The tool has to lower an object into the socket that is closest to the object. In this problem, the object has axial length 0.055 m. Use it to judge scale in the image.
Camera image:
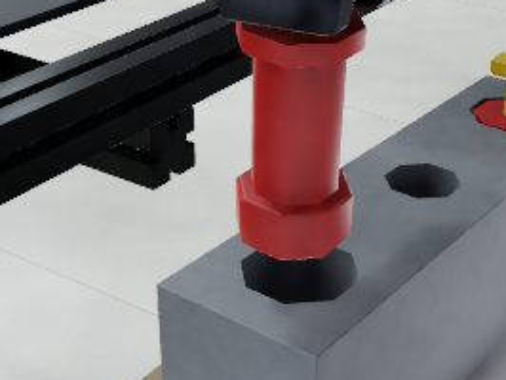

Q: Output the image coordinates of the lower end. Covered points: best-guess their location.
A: (292, 230)
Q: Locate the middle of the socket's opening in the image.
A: (299, 269)
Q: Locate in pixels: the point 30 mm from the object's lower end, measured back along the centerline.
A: (298, 76)
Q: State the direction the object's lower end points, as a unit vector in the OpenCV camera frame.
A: [-0.05, 0.82, 0.57]
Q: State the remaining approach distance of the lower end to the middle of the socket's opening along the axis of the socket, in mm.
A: 12 mm
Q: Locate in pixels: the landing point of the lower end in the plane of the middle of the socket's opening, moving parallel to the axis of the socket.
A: (291, 289)
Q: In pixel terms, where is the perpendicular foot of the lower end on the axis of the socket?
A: (301, 212)
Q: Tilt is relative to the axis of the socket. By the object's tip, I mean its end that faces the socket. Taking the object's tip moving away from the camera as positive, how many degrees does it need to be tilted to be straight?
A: -5°
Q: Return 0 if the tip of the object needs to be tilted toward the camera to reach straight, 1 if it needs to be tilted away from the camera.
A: 0
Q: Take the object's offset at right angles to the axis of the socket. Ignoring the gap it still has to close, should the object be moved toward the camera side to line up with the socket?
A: No
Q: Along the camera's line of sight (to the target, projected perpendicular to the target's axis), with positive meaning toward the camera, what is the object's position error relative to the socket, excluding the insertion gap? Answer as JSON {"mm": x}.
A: {"mm": 7}
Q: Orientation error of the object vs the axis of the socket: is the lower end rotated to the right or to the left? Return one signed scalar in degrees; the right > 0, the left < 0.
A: -1
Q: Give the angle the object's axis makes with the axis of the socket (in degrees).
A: 5°
